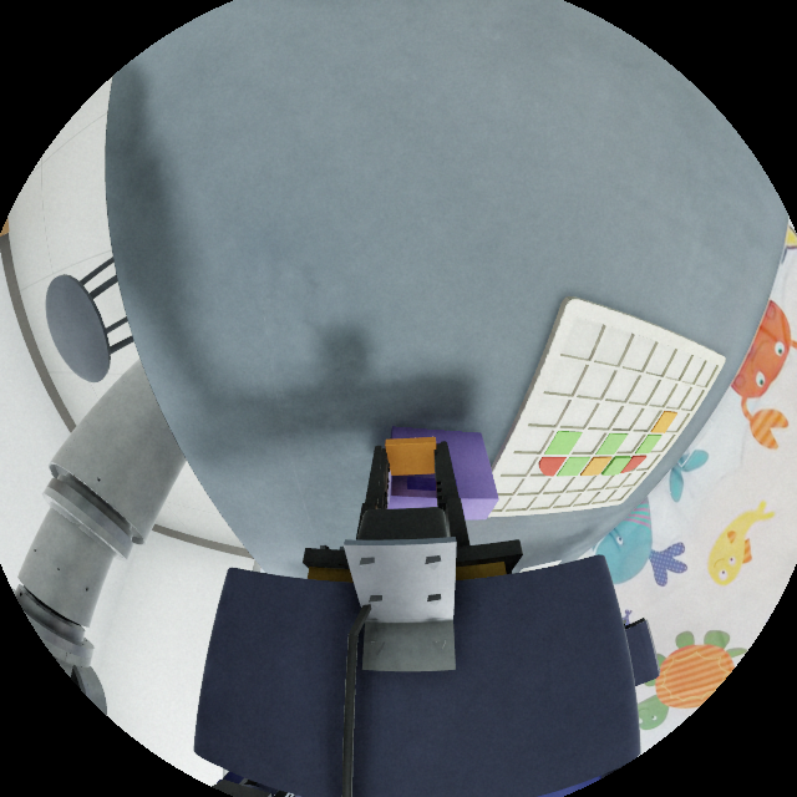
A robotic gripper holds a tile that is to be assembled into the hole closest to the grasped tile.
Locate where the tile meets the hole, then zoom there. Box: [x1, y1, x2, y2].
[320, 370, 470, 520]
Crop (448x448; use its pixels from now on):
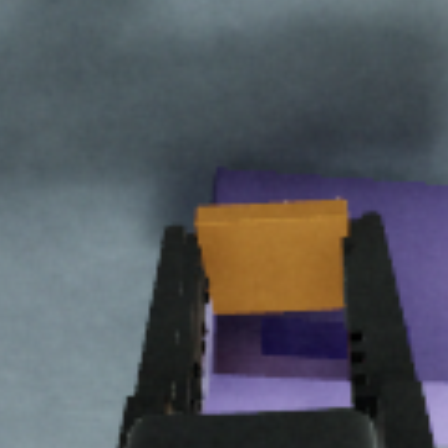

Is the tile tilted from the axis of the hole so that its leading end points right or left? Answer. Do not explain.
Right

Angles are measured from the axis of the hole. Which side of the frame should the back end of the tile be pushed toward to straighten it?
Right

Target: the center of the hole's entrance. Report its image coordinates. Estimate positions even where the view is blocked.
(337, 340)

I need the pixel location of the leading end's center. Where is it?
(281, 303)

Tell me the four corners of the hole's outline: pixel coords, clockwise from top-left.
(260, 317), (409, 325), (415, 361), (261, 355)

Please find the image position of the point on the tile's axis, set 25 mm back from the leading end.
(271, 215)

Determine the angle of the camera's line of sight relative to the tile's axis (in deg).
38°

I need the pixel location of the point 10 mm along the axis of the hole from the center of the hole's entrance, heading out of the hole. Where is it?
(348, 310)

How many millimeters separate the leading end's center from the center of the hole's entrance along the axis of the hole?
9 mm

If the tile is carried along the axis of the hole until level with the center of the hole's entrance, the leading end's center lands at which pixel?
(274, 329)

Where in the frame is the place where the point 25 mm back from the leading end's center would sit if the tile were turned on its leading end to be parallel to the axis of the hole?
(302, 214)

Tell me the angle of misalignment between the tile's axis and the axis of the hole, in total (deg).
12°
